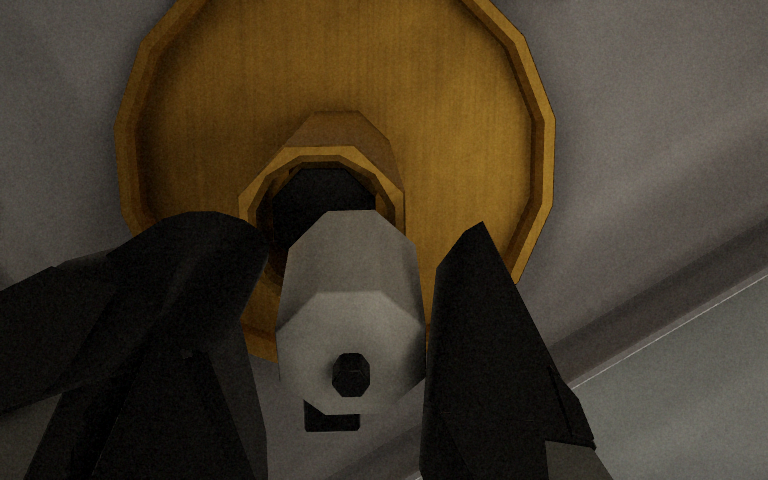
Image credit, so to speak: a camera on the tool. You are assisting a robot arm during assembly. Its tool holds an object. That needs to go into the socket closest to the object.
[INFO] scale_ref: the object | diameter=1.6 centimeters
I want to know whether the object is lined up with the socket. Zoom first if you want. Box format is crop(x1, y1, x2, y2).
crop(80, 60, 500, 480)
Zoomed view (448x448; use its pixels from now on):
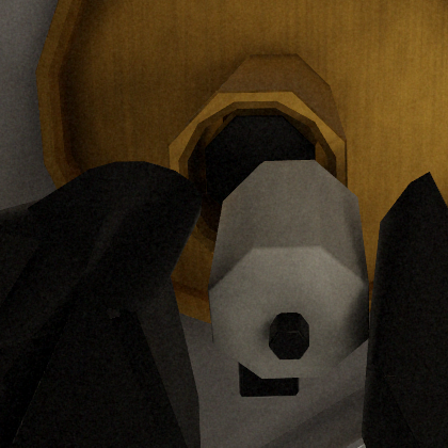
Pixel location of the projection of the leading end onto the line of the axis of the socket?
x=255, y=188
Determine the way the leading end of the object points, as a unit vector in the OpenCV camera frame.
[-0.02, -0.46, 0.89]
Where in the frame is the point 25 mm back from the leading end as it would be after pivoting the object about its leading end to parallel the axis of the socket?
x=288, y=276
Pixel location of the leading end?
x=291, y=211
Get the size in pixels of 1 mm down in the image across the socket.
7.6
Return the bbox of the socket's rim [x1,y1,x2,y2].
[183, 106, 332, 250]
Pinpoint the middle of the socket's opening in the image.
x=258, y=179
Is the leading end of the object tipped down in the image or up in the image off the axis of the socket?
up
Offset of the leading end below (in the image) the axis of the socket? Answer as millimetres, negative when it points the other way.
2.9
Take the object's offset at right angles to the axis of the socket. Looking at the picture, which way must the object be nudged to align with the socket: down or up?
Up
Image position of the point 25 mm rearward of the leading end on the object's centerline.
x=289, y=333
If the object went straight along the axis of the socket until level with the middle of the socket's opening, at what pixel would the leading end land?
x=292, y=201
